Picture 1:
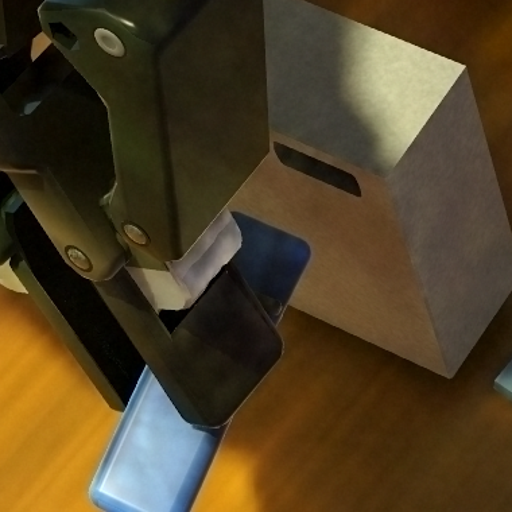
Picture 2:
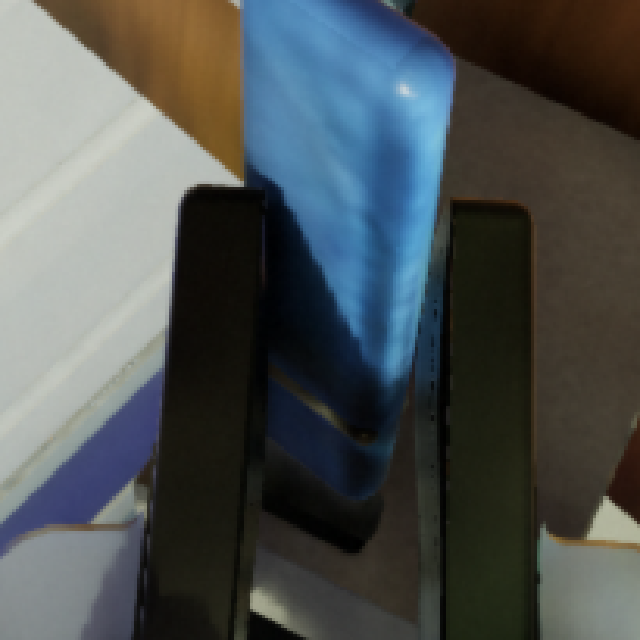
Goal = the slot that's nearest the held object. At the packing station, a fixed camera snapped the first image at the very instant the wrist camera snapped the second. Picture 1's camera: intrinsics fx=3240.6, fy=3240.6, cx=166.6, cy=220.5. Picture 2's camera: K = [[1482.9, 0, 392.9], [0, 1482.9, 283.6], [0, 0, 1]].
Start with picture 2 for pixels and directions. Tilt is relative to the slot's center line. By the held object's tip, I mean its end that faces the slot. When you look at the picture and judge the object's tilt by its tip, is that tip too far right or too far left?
The tip is too far right.
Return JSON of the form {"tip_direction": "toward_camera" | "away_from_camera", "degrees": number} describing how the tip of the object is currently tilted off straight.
{"tip_direction": "toward_camera", "degrees": 10}
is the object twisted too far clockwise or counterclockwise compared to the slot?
clockwise
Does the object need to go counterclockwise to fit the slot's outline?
Yes
